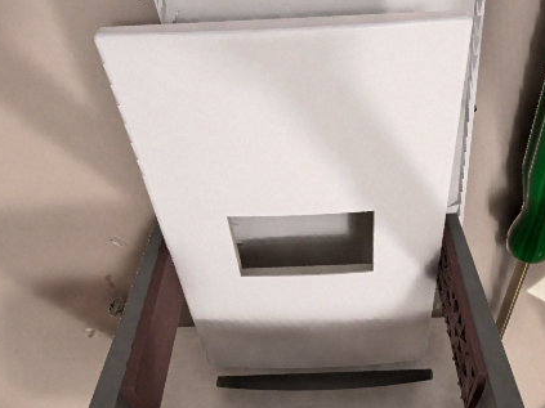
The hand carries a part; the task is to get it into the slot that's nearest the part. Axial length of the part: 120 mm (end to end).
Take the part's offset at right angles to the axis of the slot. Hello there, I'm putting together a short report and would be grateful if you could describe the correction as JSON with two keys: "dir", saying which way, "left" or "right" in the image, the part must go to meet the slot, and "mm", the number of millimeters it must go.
{"dir": "right", "mm": 2.0}
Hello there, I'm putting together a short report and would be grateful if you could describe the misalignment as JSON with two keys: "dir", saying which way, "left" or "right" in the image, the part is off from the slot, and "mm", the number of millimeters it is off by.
{"dir": "left", "mm": 2.0}
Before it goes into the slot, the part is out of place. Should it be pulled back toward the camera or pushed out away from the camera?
Pulled back
